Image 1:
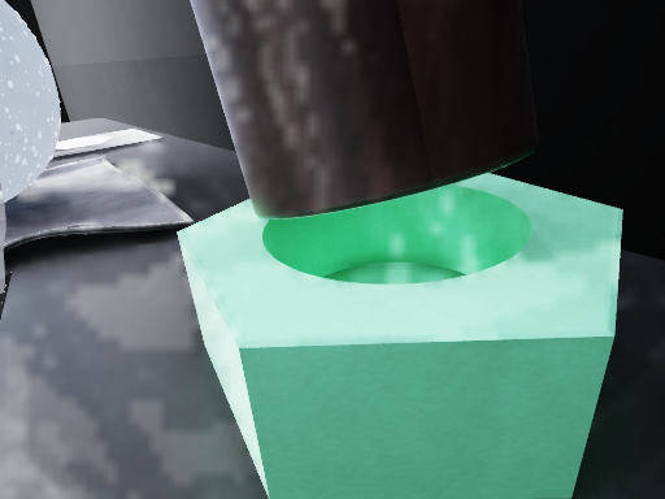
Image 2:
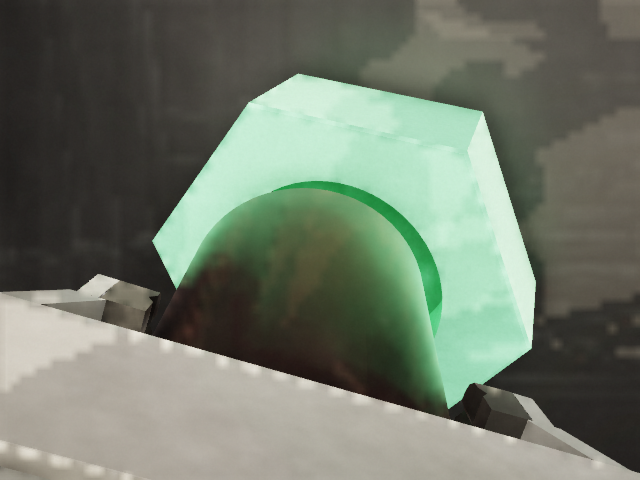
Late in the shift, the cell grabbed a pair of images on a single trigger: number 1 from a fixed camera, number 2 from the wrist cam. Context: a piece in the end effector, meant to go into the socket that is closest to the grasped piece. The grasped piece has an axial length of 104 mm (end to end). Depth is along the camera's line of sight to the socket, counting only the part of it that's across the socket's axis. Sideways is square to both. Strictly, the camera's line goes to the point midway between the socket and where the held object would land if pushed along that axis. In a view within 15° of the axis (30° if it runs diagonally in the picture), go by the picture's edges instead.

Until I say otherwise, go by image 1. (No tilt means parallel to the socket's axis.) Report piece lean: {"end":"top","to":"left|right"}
{"end":"top","to":"left"}

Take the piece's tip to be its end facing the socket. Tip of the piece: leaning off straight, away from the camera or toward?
Toward

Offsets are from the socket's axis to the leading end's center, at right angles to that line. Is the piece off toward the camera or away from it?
toward

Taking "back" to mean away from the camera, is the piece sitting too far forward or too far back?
too far forward

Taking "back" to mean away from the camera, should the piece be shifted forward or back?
back
